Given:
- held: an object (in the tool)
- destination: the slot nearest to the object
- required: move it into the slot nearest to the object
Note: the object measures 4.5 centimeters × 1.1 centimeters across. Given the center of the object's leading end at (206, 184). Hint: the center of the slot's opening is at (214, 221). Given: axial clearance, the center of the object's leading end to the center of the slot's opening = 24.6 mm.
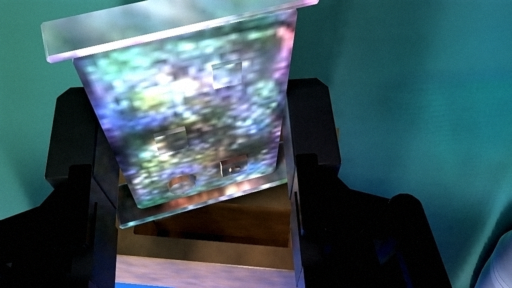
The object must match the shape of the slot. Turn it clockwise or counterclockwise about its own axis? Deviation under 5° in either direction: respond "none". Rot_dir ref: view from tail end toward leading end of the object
Clockwise
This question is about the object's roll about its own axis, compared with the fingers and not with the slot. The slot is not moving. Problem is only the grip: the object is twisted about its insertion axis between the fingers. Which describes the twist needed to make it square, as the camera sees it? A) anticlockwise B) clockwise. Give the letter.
B
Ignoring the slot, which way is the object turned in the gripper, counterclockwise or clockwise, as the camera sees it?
It's turned counterclockwise in the gripper.
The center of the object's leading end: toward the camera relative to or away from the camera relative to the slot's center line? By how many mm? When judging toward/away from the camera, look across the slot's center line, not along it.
Away, 2 mm
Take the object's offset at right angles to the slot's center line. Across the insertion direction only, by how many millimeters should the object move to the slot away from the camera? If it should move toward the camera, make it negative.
-2 mm
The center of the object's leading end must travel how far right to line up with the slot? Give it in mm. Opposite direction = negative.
0
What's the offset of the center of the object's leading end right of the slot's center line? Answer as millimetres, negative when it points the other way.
0
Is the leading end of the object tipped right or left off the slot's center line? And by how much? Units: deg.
Left, 2°
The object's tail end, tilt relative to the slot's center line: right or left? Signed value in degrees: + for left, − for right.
-2
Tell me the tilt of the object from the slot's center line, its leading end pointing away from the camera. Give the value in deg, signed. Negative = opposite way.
-1
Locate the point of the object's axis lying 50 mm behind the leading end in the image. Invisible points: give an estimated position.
(190, 63)
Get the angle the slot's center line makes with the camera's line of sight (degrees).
19°
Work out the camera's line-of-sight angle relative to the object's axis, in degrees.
24°
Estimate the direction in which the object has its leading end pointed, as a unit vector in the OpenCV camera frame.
[-0.03, 0.47, 0.88]
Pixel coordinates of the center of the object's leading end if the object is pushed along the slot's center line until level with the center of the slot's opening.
(212, 216)
